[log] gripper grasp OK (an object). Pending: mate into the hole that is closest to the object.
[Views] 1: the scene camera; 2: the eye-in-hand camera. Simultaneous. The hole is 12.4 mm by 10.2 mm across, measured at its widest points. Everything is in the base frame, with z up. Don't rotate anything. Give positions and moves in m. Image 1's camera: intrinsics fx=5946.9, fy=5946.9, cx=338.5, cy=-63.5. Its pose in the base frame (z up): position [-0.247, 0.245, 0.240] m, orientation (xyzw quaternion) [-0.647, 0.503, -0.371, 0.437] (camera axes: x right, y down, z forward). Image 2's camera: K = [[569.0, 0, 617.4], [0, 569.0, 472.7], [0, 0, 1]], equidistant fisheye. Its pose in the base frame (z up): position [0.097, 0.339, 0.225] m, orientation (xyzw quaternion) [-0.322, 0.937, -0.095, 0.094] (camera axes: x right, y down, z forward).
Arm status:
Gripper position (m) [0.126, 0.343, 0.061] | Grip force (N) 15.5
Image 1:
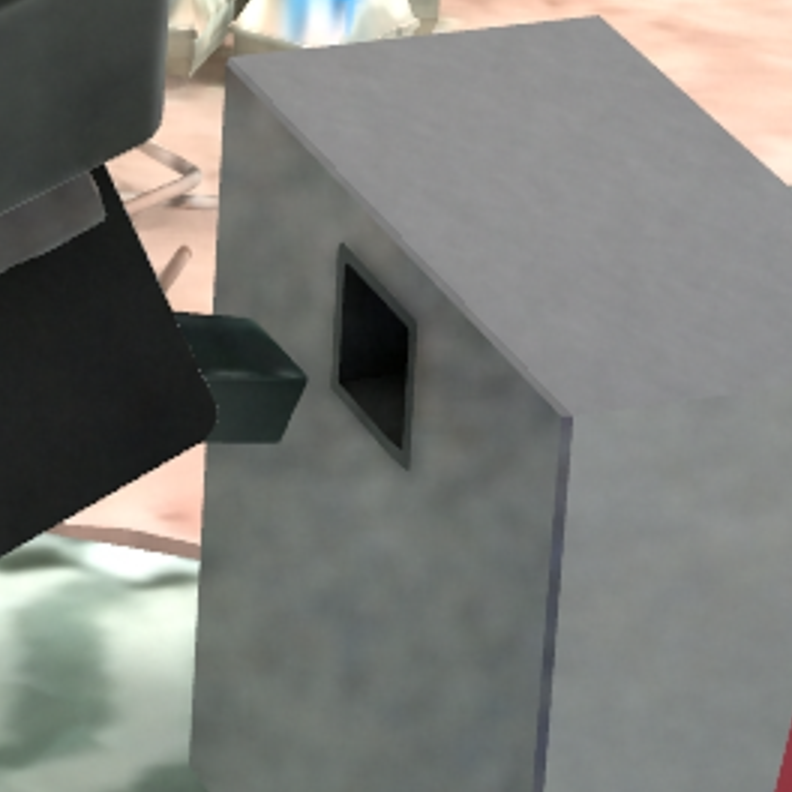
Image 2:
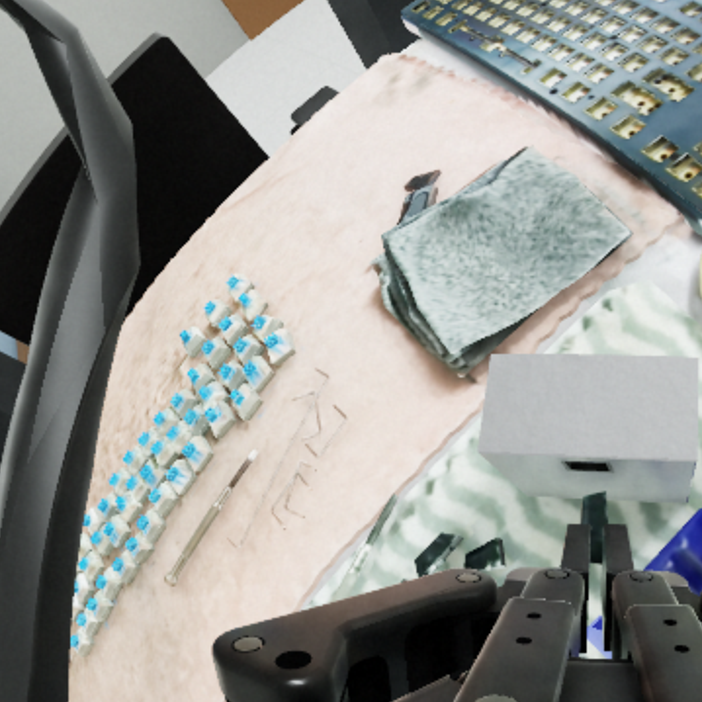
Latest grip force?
15.5 N
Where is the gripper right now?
[0.126, 0.343, 0.061]
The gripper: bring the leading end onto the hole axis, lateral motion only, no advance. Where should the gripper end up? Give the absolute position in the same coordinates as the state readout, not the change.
[0.129, 0.345, 0.061]
